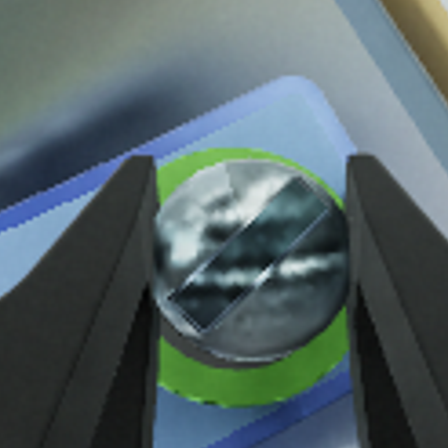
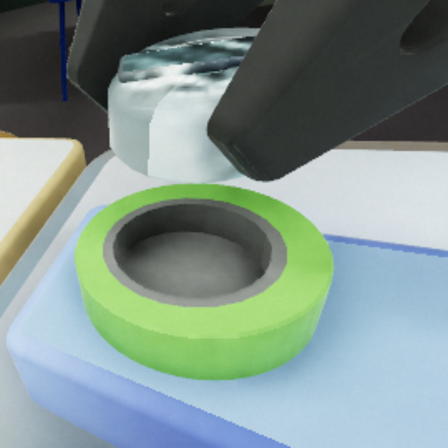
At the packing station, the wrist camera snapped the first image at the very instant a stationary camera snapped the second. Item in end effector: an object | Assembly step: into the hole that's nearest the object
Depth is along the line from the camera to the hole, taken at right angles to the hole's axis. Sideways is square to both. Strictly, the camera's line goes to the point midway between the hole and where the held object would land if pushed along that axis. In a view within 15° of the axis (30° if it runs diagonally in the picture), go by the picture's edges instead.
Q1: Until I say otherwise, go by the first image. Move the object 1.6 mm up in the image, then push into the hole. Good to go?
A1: Not yet. Tilt the object's tail end 5 deg right, pivoting on its leading end. Then make that move, and push it straight in.
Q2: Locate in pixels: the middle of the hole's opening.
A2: (236, 274)
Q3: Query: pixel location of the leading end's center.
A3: (251, 267)
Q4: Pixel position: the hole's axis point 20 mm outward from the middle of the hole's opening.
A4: (248, 255)
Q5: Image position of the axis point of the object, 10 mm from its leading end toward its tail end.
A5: (251, 256)
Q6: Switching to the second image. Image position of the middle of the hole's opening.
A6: (185, 246)
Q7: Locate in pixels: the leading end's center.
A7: (195, 135)
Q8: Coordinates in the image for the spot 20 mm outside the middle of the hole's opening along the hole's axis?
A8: (186, 150)
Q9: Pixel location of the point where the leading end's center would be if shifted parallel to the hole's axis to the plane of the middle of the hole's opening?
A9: (192, 241)
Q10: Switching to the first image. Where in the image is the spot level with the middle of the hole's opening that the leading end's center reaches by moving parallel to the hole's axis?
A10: (237, 286)
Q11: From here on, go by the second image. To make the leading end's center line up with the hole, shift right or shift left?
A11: Left
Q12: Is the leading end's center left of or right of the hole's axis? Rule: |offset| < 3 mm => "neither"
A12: neither
